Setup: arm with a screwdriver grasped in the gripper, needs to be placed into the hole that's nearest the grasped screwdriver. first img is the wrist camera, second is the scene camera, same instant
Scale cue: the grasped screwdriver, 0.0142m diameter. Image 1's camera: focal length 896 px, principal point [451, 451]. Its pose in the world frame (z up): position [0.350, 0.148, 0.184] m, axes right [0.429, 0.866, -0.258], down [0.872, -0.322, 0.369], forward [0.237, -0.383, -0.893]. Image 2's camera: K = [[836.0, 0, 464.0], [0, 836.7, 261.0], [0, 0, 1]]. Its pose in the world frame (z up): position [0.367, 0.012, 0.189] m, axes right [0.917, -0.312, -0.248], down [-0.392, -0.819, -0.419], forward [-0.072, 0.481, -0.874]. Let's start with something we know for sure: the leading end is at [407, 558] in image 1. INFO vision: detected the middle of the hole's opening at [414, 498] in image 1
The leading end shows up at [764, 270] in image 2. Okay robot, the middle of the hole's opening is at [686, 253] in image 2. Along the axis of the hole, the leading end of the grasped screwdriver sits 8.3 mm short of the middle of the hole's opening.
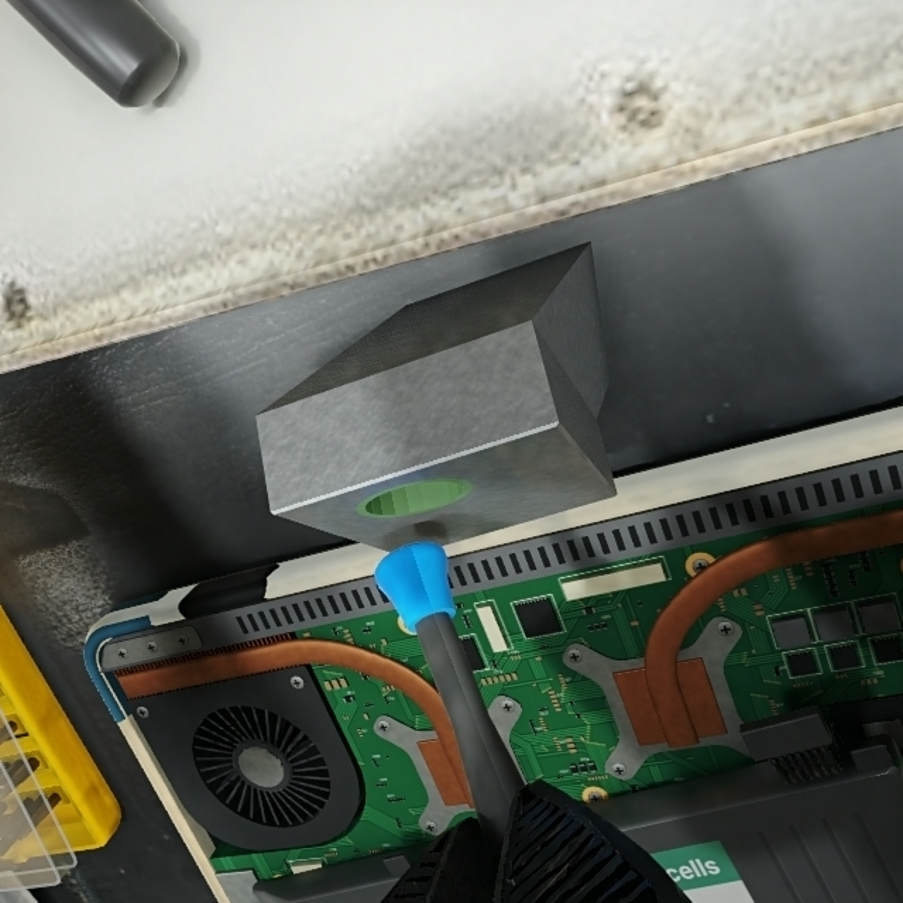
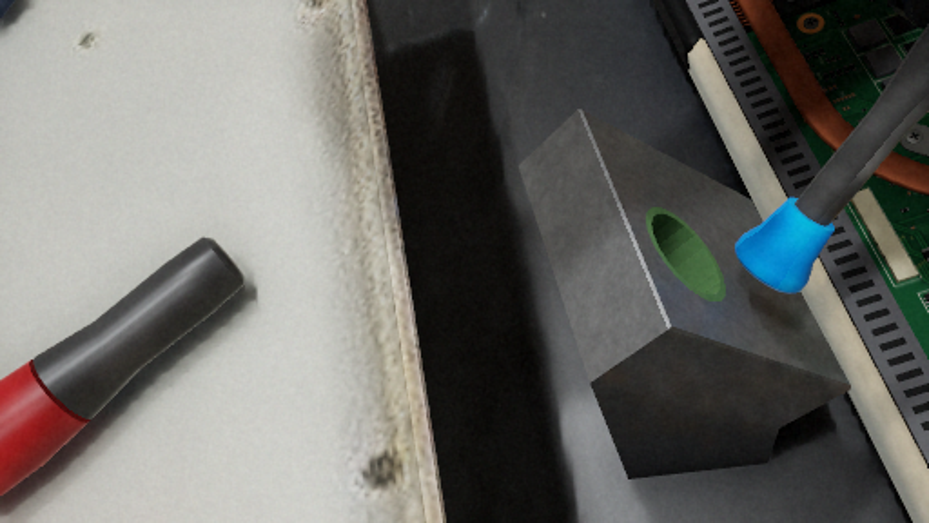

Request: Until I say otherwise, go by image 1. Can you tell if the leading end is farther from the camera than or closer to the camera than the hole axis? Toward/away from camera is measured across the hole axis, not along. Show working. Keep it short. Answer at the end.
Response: Image 1: leading end at [407, 558], hole at [414, 498]
Image 2: leading end at [764, 270], hole at [686, 253]
Let g be the gap along the axis, d the offset away from image 1's camera, and s the offset to the right in image 1
s ≈ -3.6 mm
In image 1 it looks 11.0 mm out along the axis: 0.96 g + 0.26 d = 11.0
In image 2 it looks 11.1 mm across the axis (down is positive): 0.79 d - 0.61 s = 11.1
Solving: g = 8.4 mm, d = 11.3 mm
Answer: farther
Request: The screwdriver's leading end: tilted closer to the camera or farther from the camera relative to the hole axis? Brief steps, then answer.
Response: If it were straight, the screwdriver would be seen about 78° from end-on
It's seen about 66° from end-on
Its rear end leans 78 - 66 = 12° closer to the camera, so its leading end points farther from the camera
Answer: farther
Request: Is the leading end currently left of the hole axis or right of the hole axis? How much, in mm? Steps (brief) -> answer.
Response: Leading end at [407, 558], hole at [414, 498]
Gap along the axis ≈ 8.3 mm
Pushed straight in, it lands at [399, 517]
Its miss has a component of 18.7 px left
Scale that way ≈ 5.26 px/mm
Offset = 18.7 / 5.26 = 3.6 mm
Answer: 3.6 mm left
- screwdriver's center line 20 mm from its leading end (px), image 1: [444, 652]
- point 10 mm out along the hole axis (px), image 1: [425, 551]
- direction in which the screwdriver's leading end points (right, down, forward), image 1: [-0.36, -0.80, 0.49]
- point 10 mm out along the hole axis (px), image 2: [728, 222]
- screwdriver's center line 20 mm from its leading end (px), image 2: [835, 184]
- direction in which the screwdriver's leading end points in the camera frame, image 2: [-0.44, 0.75, 0.50]
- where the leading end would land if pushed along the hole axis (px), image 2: [729, 294]
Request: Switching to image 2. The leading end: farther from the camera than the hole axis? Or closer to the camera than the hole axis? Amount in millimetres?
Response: 4.4 mm farther
